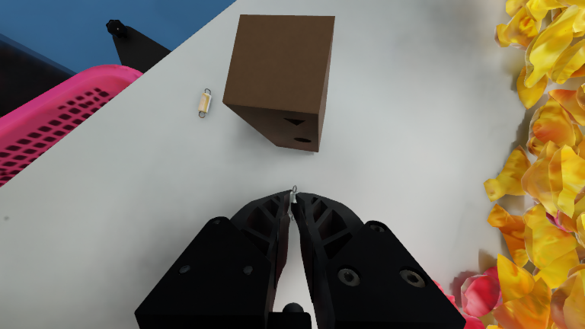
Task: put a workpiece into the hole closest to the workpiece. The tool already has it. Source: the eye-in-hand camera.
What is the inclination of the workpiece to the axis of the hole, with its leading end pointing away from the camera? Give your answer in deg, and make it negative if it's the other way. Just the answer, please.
-13
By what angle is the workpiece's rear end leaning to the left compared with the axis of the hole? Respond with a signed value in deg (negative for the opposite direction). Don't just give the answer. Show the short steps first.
Leading end at (294, 184)
20 mm back along its center line: (293, 212)
If it were straight, that would be at (289, 213)
The difference has a component of 3.6 px to the right
At about 1.44 px/mm, that's 3.6 / 1.44 = 2.5 mm
Its rear end leans asin(2.5 / 20) = 7° that way, so its leading end points to the left
Answer: -7
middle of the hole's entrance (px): (302, 140)
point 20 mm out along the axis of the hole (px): (297, 170)
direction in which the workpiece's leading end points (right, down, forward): [0.04, -0.99, -0.16]
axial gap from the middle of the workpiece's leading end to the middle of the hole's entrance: 30.2 mm
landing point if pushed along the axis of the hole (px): (302, 142)
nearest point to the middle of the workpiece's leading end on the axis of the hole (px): (294, 185)
